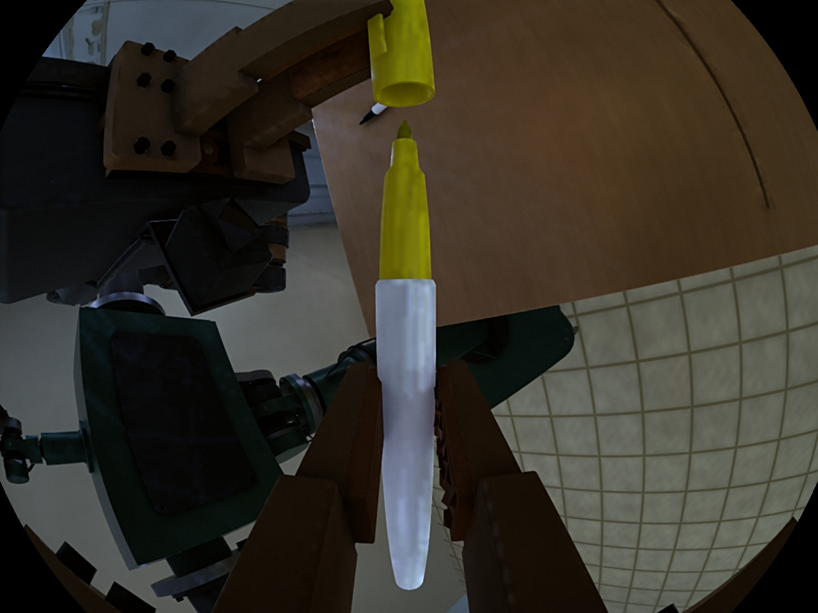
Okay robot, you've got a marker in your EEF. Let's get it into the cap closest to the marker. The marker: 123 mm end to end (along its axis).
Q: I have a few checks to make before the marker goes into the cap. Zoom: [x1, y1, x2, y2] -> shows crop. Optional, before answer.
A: [300, 50, 490, 240]
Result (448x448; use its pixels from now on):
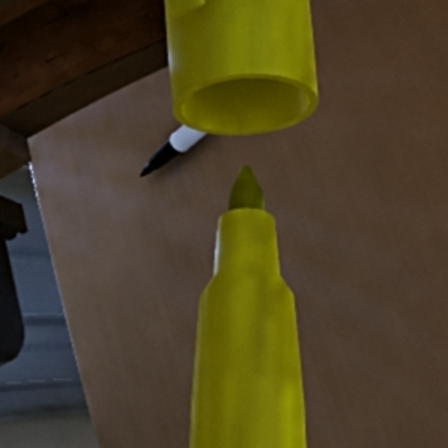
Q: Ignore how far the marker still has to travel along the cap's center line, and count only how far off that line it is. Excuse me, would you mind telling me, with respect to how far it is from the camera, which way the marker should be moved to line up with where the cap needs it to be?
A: Nearer the camera
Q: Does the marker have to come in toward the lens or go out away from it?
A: in
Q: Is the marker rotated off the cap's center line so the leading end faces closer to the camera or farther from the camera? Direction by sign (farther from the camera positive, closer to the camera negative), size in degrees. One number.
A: 10.5
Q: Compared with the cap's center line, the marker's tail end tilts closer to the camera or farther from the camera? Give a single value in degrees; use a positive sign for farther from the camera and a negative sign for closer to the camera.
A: -10.5
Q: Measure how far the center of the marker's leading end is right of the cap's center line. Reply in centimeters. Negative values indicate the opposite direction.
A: -0.04
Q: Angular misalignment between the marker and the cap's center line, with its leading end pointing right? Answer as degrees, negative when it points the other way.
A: 3.3
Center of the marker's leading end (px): [246, 168]
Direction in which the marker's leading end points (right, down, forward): [-0.01, -1.00, -0.04]
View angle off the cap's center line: 63.2°
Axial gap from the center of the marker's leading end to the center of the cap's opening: 0.48 cm
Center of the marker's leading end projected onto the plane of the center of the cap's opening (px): [242, 125]
